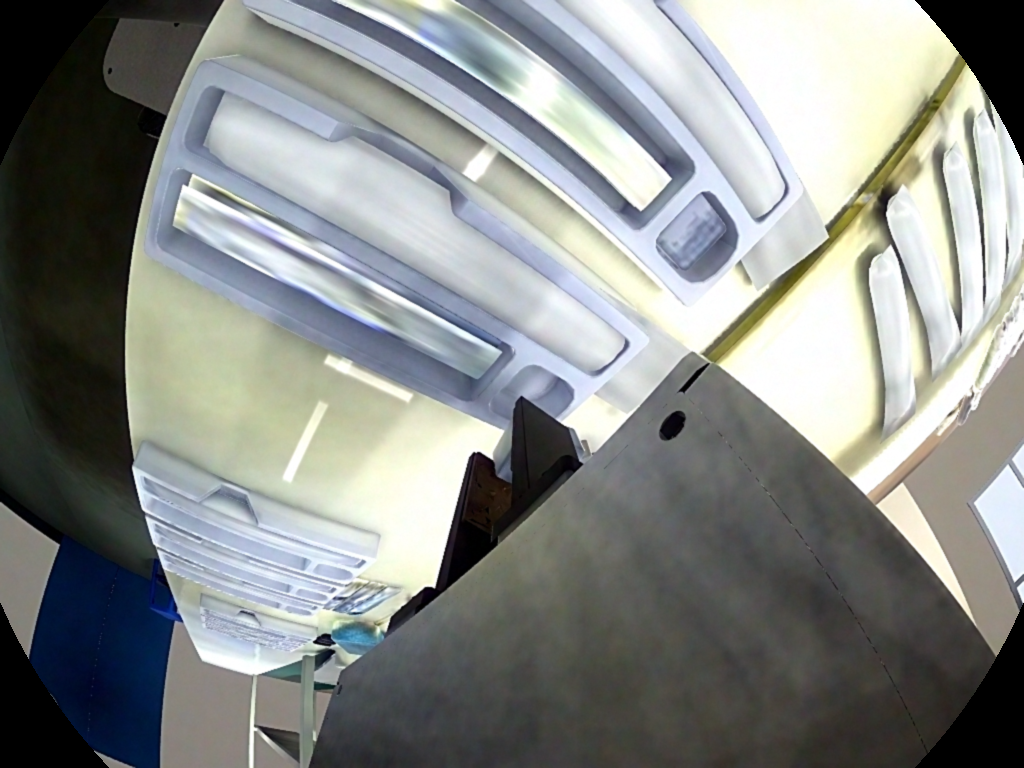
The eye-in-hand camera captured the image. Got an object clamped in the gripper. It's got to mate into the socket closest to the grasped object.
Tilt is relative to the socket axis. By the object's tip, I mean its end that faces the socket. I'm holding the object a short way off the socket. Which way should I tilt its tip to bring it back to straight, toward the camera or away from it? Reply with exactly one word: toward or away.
toward
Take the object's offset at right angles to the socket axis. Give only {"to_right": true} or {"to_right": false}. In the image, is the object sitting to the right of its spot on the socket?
{"to_right": false}
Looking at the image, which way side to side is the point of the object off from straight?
Left
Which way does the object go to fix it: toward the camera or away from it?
Away from the camera, 4.3 mm.
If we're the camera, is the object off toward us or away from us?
toward us
